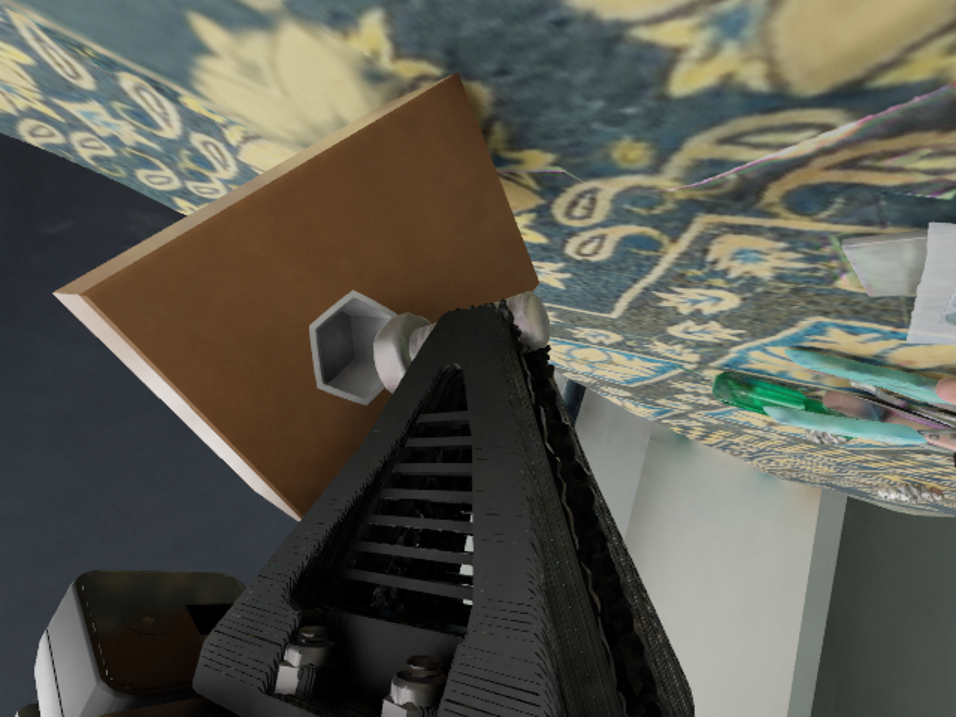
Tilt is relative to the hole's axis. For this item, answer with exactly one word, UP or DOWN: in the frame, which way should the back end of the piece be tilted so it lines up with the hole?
DOWN
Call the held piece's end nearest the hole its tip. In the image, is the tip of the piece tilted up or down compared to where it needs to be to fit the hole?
down
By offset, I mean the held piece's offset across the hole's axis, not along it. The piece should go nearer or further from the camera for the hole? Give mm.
Nearer, 0.9 mm.
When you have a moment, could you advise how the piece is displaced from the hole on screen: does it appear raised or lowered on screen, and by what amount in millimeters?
Lowered, 1.5 mm
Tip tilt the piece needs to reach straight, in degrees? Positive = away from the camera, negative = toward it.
+11°
